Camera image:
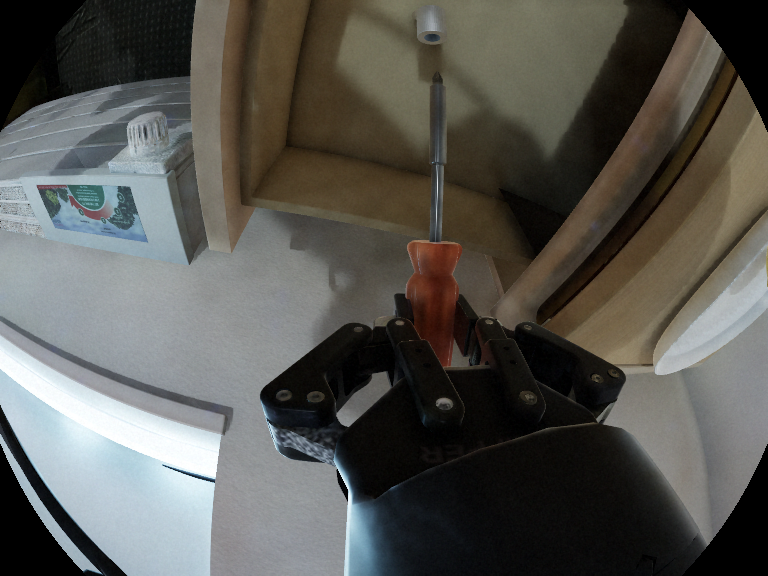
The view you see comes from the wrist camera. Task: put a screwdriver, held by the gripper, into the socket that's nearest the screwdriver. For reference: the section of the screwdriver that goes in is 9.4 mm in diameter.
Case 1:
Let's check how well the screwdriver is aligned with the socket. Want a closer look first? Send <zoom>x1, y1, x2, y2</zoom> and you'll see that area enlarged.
<zoom>370, 0, 500, 130</zoom>
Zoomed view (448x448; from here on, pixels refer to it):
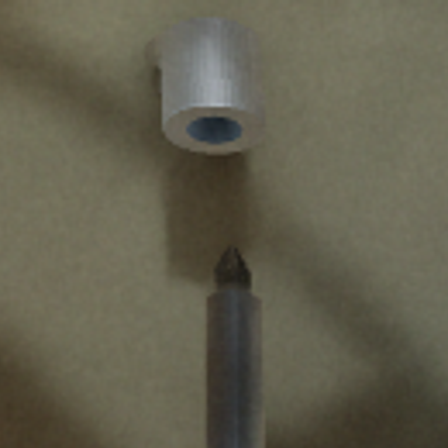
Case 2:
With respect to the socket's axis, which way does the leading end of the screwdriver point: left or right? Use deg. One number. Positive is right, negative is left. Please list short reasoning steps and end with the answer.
Leading end at (232, 246)
30 mm back along its center line: (234, 399)
If it were straight, that would be at (235, 403)
The difference has a component of 0.7 px left
At about 6.17 px/mm, that's 0.7 / 6.17 = 0.1 mm
Its back end leans asin(0.1 / 30) = 0° that way
=> 0
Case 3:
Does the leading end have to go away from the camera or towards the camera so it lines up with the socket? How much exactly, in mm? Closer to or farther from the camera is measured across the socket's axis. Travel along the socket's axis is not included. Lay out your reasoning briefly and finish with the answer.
Leading end at (232, 246), socket at (214, 130)
Gap along the axis ≈ 29.8 mm
Pushed straight in, it lands at (226, 110)
Its miss has a component of 19.8 px towards the camera
Scale that way ≈ 2.72 px/mm
Offset = 19.8 / 2.72 = 7.3 mm
=> Away, 7.3 mm
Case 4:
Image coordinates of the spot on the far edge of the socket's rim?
(215, 143)
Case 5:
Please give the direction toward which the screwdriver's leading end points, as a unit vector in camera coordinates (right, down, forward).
[0.02, -0.97, -0.24]
